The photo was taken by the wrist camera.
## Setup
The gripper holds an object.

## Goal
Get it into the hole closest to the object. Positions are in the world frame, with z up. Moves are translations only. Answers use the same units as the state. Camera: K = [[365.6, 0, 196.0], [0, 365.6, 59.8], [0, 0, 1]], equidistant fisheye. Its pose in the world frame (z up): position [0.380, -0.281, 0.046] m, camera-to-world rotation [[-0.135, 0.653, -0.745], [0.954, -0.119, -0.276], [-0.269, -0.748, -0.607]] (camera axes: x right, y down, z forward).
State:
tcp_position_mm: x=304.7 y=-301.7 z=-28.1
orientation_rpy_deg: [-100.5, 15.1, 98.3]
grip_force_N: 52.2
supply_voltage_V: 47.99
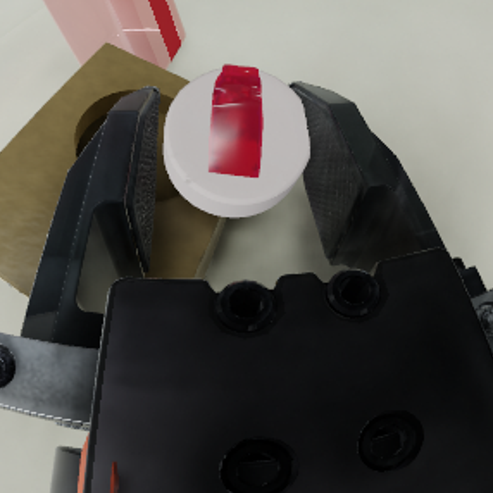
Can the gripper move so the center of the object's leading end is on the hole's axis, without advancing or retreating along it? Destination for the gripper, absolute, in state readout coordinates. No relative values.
x=303.0 y=-324.7 z=-15.8

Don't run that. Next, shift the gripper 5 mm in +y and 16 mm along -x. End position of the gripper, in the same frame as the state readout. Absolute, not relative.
x=288.7 y=-296.7 z=-28.1
